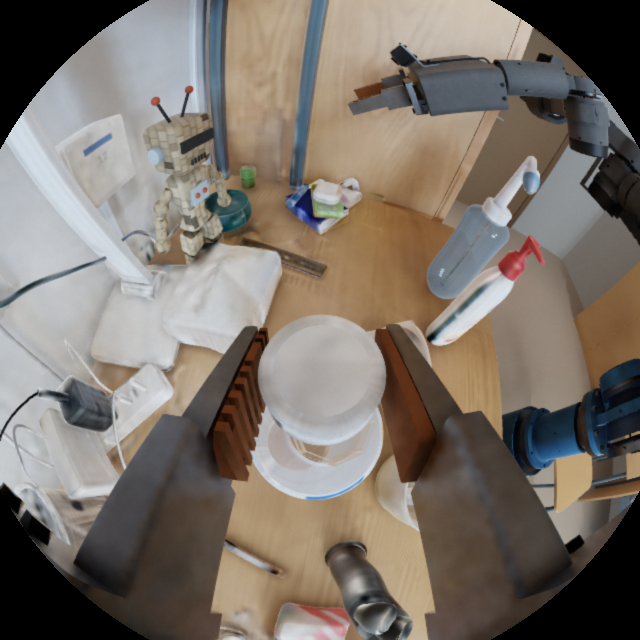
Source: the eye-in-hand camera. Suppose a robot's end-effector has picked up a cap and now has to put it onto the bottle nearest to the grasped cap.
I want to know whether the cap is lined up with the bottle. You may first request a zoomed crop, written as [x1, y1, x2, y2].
[190, 290, 450, 550]
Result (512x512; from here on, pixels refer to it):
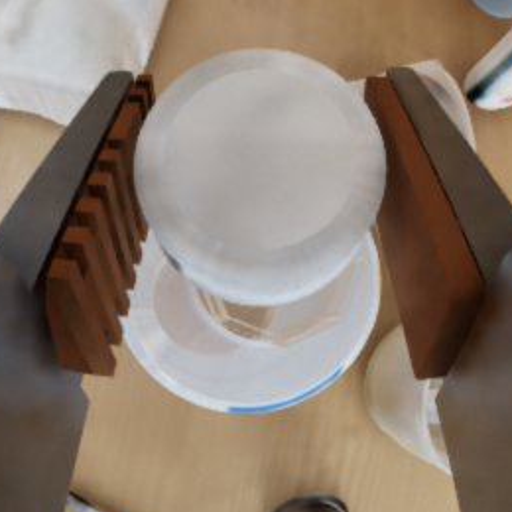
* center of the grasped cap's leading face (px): (259,195)
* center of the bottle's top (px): (283,262)
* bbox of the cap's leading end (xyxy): [150, 97, 368, 305]
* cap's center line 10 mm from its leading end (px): (260,173)
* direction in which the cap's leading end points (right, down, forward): [0.00, 0.52, 0.86]
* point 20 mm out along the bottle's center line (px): (320,242)
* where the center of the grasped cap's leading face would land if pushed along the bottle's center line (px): (255,201)
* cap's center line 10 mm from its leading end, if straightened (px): (272,176)
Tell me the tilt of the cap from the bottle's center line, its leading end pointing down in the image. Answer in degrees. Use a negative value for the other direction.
2
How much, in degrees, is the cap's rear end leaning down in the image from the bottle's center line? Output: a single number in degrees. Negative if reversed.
-2
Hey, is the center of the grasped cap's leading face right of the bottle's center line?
no
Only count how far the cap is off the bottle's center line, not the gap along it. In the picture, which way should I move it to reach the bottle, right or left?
right
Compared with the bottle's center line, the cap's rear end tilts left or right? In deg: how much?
8° left
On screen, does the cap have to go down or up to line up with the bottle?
Down
